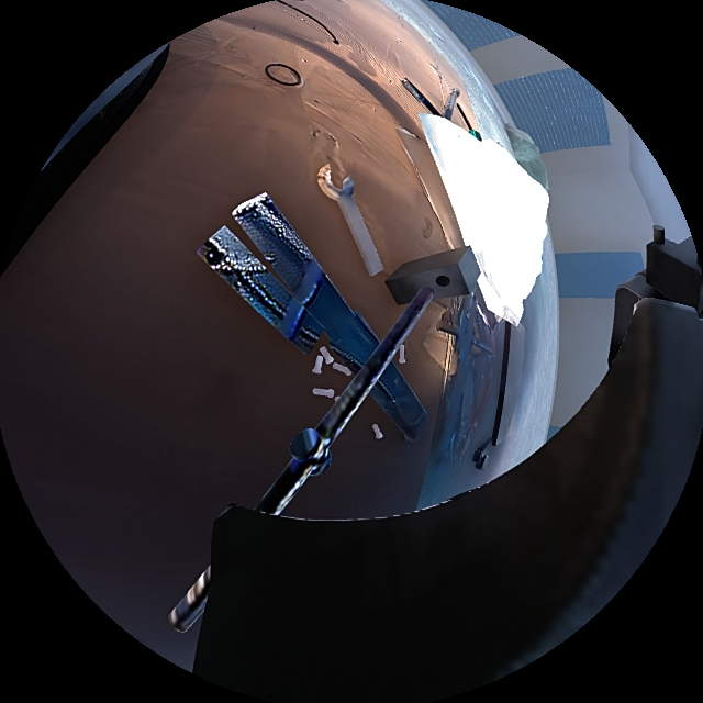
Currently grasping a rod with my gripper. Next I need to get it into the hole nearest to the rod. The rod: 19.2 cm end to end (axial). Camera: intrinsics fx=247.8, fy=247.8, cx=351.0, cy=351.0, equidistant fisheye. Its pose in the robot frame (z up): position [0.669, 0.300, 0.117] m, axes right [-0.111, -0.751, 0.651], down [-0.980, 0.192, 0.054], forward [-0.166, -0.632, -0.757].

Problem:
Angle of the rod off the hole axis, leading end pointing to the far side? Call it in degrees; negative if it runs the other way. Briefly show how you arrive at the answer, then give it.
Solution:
Leading end at (427, 291)
50 mm back along its center line: (385, 353)
If it were straight, that would be at (379, 353)
The difference has a component of 3.2 px to the near side
At about 1.23 px/mm, that's 3.2 / 1.23 = 2.6 mm
Its tail end leans asin(2.6 / 50) = 3° that way, so its leading end points to the far side
Final answer: +3
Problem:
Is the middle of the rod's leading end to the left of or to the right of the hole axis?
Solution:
left
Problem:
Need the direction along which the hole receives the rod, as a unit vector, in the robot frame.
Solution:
[0.51, -0.86, 0.00]
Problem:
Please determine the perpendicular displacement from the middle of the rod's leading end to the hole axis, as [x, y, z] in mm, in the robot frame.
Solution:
[-4.0, -2.4, 0.1]
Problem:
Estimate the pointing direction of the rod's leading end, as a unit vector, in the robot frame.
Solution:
[0.51, -0.85, -0.07]
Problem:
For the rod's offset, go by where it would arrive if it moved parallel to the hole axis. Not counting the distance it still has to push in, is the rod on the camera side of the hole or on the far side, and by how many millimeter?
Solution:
On the camera side, 2.8 mm.
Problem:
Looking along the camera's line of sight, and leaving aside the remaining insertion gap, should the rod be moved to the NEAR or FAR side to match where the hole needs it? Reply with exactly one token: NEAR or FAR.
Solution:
FAR
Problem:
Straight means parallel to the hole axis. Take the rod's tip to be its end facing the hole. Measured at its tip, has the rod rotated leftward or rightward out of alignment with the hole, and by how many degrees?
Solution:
Leftward, 2°
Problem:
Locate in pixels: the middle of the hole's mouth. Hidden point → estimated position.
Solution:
(442, 281)
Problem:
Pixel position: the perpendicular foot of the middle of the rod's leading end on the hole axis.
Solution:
(430, 298)
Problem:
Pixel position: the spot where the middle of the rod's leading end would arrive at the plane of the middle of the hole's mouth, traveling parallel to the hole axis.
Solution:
(440, 274)
